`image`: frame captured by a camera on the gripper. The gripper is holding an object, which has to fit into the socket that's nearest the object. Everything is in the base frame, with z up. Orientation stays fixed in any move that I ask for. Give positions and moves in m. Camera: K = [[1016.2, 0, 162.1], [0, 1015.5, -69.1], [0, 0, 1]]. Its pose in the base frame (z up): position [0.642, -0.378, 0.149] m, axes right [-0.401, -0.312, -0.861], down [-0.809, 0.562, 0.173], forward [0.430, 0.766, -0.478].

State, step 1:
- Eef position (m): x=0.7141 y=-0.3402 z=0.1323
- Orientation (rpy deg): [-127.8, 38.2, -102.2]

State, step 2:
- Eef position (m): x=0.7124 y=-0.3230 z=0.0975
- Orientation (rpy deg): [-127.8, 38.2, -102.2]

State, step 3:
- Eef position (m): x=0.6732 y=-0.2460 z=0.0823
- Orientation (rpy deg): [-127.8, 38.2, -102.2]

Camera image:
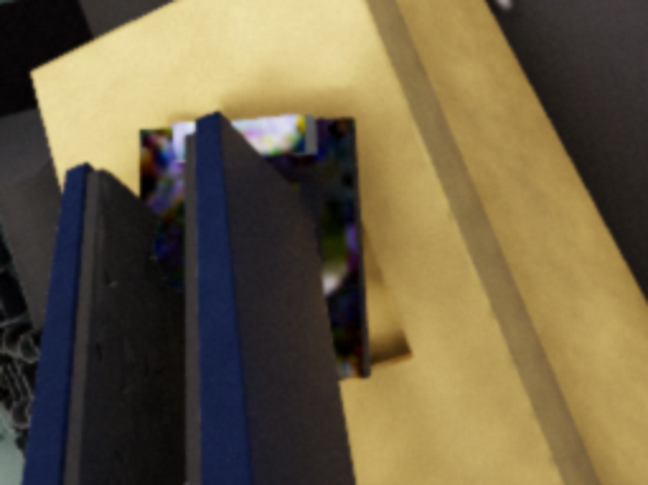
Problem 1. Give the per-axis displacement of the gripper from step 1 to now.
x=-0.0409 y=0.0942 z=-0.0500
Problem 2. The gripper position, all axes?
x=0.6732 y=-0.2460 z=0.0823
